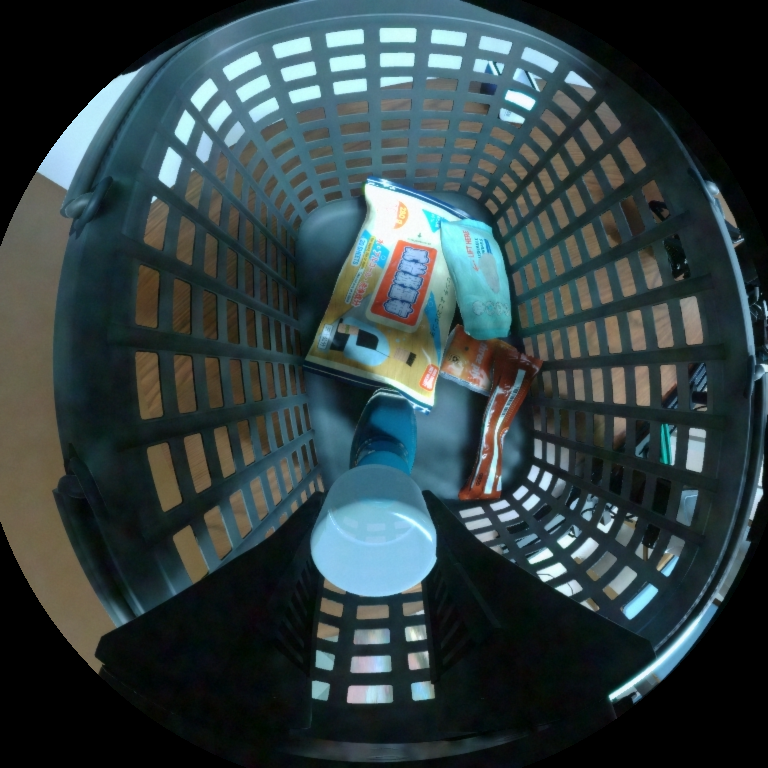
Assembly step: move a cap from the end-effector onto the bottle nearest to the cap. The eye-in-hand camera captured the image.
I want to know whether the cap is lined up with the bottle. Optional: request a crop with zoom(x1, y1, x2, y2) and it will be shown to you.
zoom(300, 420, 460, 580)
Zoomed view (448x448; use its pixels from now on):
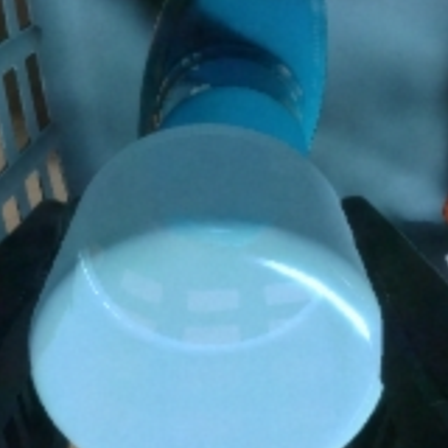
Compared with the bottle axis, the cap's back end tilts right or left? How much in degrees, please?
right, 1°
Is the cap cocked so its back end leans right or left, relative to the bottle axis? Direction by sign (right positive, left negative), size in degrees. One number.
1
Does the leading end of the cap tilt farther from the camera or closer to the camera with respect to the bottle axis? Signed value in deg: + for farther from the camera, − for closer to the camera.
-2
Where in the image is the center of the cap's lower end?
[210, 247]
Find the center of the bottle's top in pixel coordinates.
[230, 162]
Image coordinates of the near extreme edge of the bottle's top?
[232, 87]
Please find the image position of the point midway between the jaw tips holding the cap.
[209, 256]
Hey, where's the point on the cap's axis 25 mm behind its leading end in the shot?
[208, 369]
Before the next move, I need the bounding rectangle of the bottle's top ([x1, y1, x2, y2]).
[152, 88, 308, 232]
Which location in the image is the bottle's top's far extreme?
[227, 232]
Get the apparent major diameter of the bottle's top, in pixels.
156 px
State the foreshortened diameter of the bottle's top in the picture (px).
143 px
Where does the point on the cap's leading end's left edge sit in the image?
[74, 239]
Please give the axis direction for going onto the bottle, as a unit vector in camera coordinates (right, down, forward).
[0.00, -0.02, 1.00]
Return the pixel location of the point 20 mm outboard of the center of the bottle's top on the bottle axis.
[230, 211]
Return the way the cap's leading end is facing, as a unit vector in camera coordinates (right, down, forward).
[-0.02, -0.05, 1.00]
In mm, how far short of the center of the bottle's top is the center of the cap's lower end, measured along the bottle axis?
35.4 mm
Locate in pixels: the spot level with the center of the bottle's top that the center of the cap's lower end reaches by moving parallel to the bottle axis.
[215, 151]
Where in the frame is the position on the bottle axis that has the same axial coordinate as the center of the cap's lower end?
[229, 260]
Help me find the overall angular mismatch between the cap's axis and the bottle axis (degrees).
2°
